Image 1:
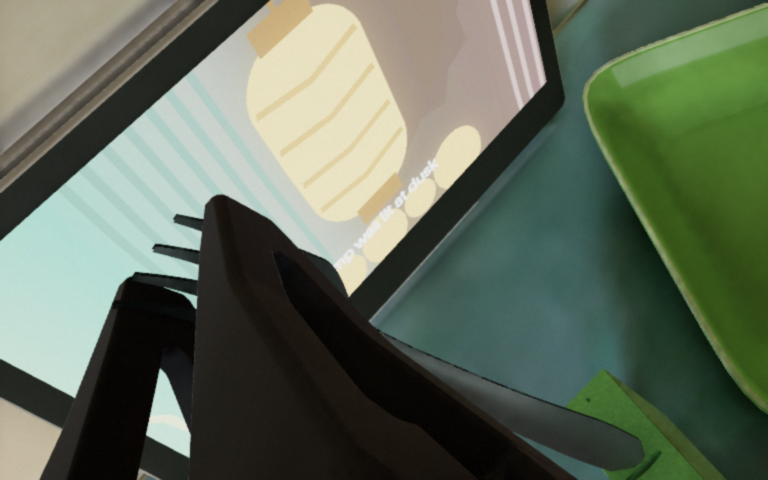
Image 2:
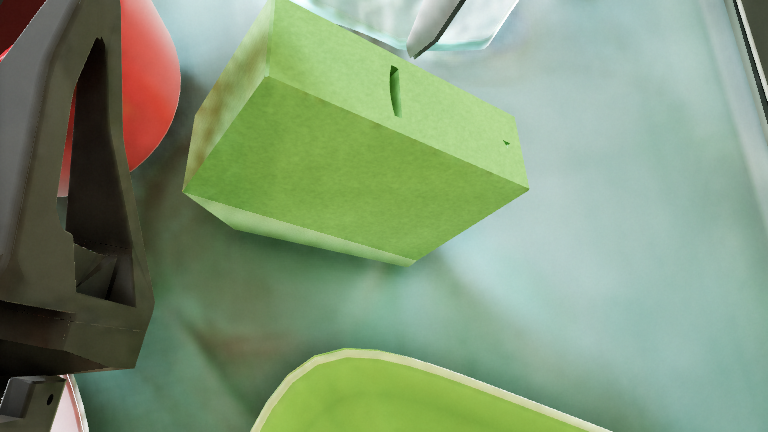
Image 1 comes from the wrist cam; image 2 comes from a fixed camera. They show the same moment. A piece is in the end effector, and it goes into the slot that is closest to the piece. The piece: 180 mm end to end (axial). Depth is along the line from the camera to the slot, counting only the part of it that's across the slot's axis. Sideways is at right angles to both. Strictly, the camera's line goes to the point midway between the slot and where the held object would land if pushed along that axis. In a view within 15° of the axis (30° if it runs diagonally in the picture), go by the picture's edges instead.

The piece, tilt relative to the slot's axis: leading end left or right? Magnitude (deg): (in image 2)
Right, 9°
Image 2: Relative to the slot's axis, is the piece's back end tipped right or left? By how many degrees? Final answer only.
Left, 9°
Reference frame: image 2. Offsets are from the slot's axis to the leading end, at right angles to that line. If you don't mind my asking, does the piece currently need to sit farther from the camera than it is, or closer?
farther
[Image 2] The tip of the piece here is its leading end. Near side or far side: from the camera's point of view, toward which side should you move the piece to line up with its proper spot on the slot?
Far side
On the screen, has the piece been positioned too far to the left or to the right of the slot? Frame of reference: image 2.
It has been positioned too far to the left.
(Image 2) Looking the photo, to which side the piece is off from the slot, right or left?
Left
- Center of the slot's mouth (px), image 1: [644, 467]
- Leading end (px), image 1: [638, 461]
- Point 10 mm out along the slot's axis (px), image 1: [628, 456]
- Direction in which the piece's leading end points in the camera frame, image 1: [0.70, 0.40, 0.59]
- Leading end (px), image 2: [409, 49]
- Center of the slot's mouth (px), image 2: [395, 90]
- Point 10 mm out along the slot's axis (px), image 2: [421, 63]
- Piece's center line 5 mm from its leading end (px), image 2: [421, 31]
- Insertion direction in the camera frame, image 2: [-0.58, 0.44, 0.68]
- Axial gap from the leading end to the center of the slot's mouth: 13.5 mm
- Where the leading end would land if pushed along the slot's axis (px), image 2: [373, 87]
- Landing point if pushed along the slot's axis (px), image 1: [660, 476]
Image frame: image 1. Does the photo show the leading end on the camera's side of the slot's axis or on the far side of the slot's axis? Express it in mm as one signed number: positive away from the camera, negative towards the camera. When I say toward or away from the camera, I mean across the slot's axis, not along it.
-6.7
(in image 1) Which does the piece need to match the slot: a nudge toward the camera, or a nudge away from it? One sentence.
It needs a nudge away from the camera.
